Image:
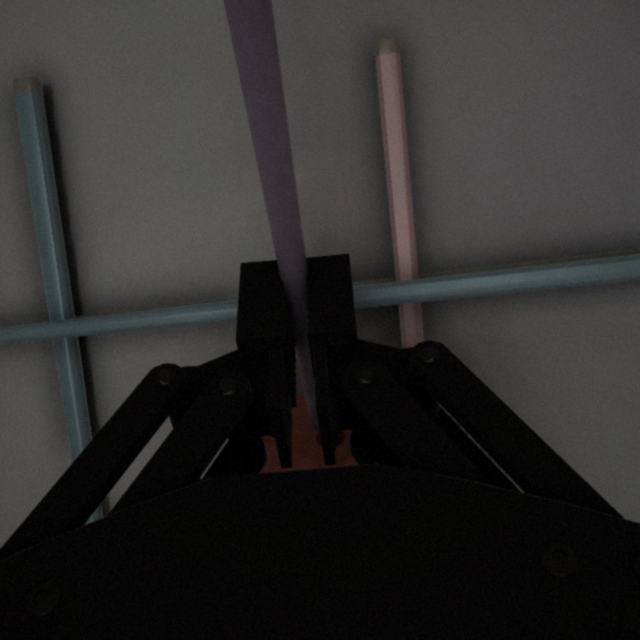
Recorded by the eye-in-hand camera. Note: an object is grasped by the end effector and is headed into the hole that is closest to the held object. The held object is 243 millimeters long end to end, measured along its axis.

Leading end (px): (319, 427)
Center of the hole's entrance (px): (330, 436)
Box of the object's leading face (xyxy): [311, 420, 327, 433]
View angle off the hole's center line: 44 degrees
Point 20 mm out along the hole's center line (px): (320, 369)
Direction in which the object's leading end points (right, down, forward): [0.09, 0.64, 0.76]

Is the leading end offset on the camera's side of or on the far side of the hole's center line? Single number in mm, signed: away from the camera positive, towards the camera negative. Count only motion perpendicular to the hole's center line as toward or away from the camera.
2.0

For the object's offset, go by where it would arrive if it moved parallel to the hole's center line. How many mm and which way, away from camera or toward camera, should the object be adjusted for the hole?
2.0 mm toward the camera.

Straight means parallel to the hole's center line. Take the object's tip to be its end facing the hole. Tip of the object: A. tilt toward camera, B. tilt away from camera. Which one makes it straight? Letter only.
A
